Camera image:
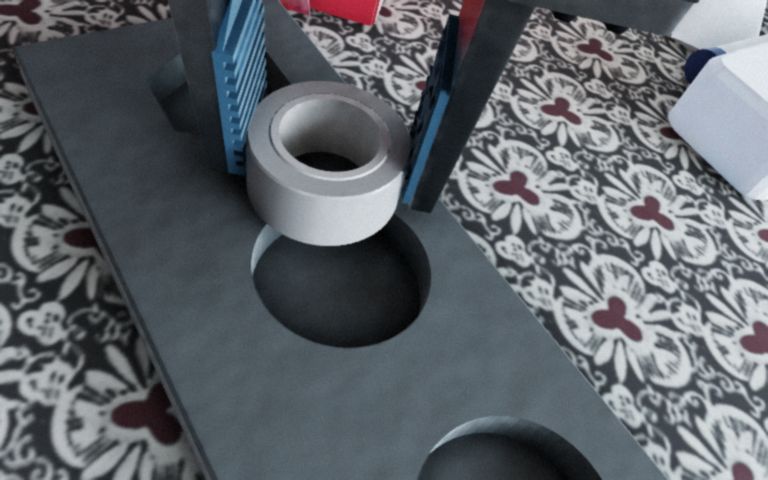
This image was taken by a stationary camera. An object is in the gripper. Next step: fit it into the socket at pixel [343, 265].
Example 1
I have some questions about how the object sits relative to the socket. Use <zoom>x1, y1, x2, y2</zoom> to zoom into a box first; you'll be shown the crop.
<zoom>140, 50, 570, 480</zoom>
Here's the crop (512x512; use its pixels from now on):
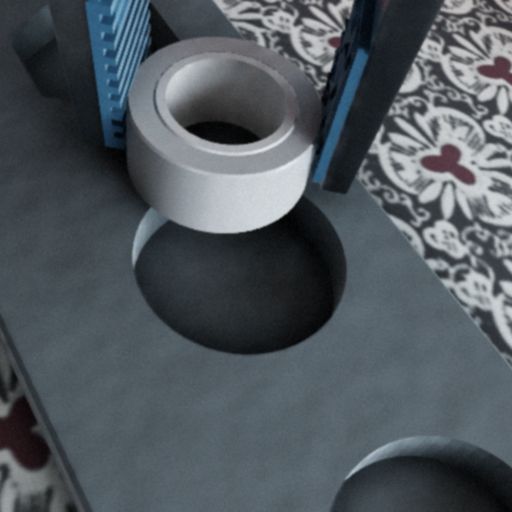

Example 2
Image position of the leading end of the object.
[219, 161]

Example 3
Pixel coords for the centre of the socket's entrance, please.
[242, 256]

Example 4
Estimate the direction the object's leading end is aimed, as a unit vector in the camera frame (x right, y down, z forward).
[-0.17, 0.58, 0.79]

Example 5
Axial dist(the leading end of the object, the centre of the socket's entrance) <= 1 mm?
yes

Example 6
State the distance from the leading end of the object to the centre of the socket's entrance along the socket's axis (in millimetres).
0.5 mm

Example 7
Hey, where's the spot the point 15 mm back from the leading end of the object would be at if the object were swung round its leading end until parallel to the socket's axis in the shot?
[226, 113]

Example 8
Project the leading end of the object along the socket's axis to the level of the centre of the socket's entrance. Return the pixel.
[218, 162]

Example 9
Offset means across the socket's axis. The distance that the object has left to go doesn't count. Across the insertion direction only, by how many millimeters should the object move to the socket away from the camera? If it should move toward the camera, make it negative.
-23.2 mm
